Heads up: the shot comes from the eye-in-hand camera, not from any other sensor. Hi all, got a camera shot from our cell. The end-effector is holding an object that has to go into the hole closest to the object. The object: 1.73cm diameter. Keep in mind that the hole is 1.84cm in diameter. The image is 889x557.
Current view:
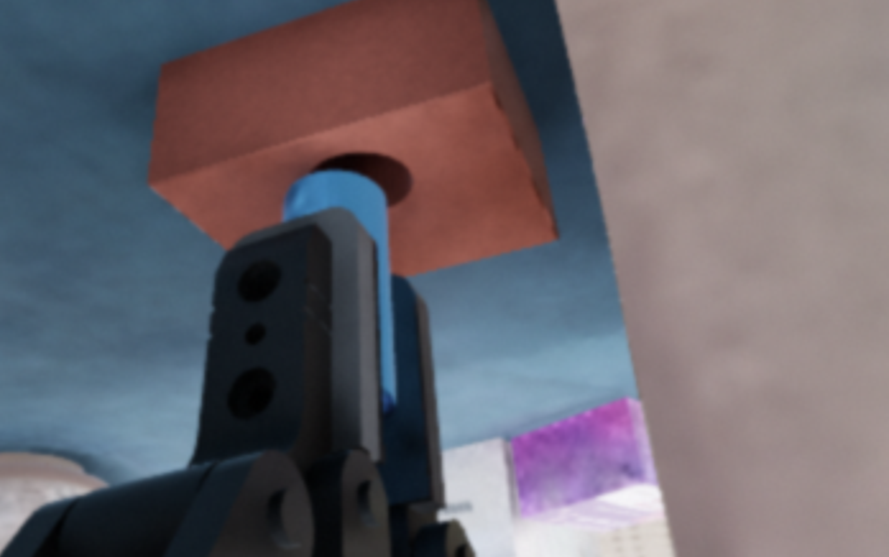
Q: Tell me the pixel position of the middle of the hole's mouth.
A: [359, 184]
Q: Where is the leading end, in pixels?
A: [335, 202]
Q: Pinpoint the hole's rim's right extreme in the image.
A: [413, 182]
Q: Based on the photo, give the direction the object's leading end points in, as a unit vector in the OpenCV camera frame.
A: [-0.07, -0.80, 0.60]
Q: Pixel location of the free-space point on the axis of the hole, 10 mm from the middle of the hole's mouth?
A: [362, 233]
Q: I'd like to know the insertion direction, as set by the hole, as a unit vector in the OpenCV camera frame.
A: [-0.09, -0.85, 0.52]
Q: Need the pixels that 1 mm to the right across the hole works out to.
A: 5.8
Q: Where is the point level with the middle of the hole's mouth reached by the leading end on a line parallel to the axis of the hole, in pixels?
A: [334, 185]
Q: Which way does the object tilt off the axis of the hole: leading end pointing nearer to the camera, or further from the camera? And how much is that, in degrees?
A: 5° further
